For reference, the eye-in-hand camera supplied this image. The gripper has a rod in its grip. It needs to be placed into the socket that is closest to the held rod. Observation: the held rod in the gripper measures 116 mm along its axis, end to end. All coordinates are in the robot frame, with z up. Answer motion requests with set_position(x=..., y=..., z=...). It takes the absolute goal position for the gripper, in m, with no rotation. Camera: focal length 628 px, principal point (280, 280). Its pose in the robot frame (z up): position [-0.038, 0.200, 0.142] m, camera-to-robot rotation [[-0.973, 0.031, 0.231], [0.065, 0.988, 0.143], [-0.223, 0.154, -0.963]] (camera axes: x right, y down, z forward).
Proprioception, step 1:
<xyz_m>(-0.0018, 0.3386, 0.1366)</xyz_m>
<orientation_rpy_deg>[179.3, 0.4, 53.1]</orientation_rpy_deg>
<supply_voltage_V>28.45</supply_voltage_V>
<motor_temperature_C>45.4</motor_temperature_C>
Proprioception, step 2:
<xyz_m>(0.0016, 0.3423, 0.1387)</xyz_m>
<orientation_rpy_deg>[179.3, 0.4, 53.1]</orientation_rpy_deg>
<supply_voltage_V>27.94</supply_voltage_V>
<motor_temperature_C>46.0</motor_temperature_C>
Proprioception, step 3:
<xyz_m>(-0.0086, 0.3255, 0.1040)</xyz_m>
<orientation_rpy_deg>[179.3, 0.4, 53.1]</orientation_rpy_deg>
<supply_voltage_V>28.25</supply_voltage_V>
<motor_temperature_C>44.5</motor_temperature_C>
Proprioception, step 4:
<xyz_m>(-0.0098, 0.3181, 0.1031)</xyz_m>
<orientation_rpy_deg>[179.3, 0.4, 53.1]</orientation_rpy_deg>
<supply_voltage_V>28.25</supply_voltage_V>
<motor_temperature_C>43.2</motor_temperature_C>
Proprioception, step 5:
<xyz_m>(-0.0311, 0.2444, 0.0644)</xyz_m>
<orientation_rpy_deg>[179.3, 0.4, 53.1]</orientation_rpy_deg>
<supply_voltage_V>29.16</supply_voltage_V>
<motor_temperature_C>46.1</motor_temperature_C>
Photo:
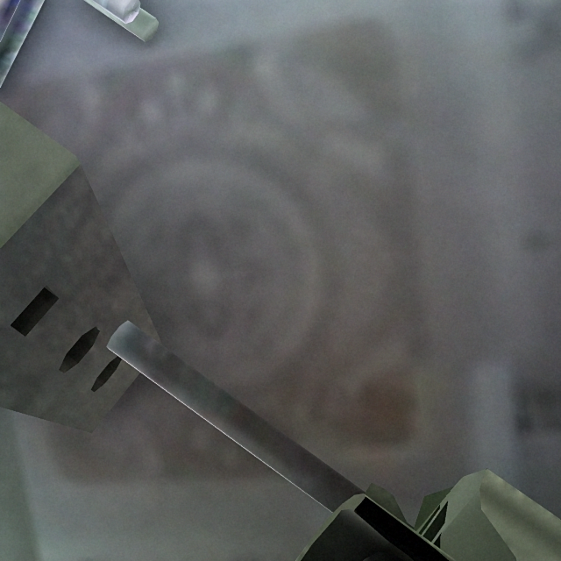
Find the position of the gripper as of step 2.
(0.0016, 0.3423, 0.1387)

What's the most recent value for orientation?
[179.3, 0.4, 53.1]
